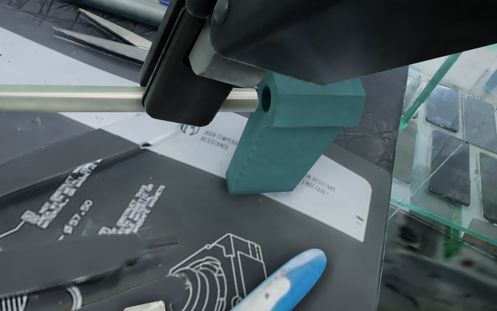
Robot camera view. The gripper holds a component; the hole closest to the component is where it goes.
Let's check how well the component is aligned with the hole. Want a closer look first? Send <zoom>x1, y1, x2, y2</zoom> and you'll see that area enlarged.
<zoom>210, 40, 310, 140</zoom>
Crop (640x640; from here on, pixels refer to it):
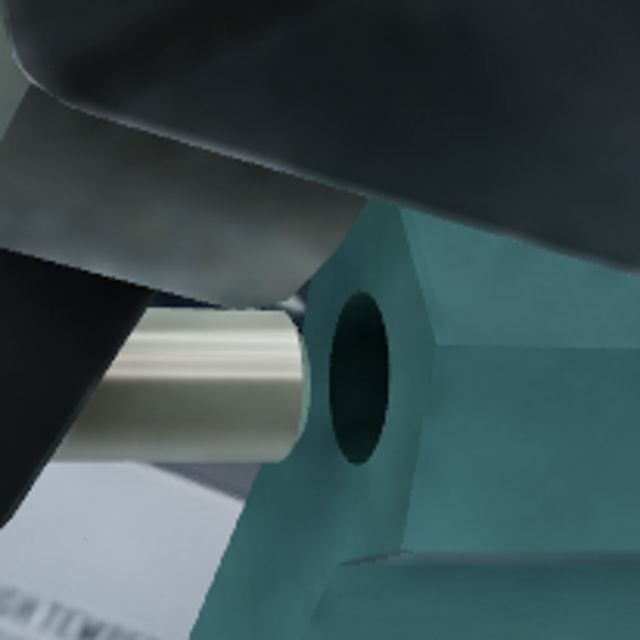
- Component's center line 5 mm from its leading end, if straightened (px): (201, 384)
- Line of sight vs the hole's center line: 69 degrees
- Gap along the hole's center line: 0.51 cm
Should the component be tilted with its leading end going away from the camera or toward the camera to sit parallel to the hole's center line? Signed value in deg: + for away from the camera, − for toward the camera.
0
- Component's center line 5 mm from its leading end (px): (201, 385)
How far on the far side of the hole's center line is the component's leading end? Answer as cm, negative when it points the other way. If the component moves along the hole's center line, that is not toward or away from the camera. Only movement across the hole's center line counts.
-0.36
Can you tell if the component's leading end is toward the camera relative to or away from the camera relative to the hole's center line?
Toward
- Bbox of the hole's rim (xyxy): [328, 290, 389, 465]
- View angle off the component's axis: 71 degrees
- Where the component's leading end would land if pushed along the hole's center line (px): (381, 388)
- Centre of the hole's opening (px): (358, 378)
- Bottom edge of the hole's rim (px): (356, 465)
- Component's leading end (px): (291, 386)
